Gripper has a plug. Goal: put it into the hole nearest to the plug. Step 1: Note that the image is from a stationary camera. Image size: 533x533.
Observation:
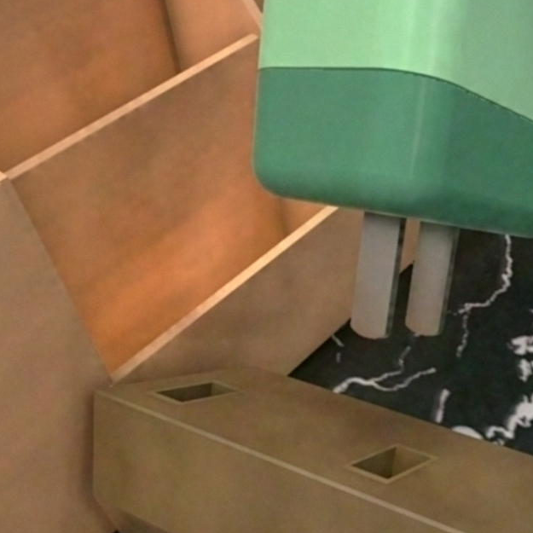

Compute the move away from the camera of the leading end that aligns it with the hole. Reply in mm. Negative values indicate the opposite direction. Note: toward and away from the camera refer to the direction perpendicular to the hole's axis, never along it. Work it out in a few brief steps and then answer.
Leading end at (397, 335), hole at (392, 461)
Gap along the axis ≈ 22.2 mm
Pushed straight in, it lands at (374, 477)
Its miss has a component of 18.2 px closer to the camera
Scale that way ≈ 2.19 px/mm
Offset = 18.2 / 2.19 = 8.3 mm
So: 8.3

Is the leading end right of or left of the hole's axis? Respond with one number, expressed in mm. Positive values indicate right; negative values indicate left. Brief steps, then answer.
Leading end at (397, 335), hole at (392, 461)
Gap along the axis ≈ 22.2 mm
Pushed straight in, it lands at (374, 477)
Its miss has a component of 15.6 px left
Scale that way ≈ 6.2 px/mm
Offset = 15.6 / 6.2 = 2.5 mm
So: -2.5

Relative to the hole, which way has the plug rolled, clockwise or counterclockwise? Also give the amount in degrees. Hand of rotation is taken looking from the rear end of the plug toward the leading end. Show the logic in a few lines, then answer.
Across its leading end, its midline runs from (380, 331) to (414, 340)
Matched to the hole, that would run from (379, 331) to (416, 340)
So it's rolled about 8° clockwise
So: Clockwise, 8°

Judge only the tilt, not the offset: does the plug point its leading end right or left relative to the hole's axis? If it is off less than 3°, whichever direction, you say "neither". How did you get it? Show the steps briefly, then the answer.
Leading end at (397, 335)
30 mm back along its center line: (430, 105)
If it were straight, that would be at (435, 106)
The difference has a component of 5.0 px left
At about 7.73 px/mm, that's 5.0 / 7.73 = 0.6 mm
Its rear end leans asin(0.6 / 30) = 1° that way, so its leading end points right
So: neither

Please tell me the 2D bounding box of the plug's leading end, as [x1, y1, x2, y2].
[348, 330, 442, 342]

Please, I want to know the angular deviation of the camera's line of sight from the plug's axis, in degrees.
81°

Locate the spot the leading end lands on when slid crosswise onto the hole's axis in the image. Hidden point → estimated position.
(415, 329)
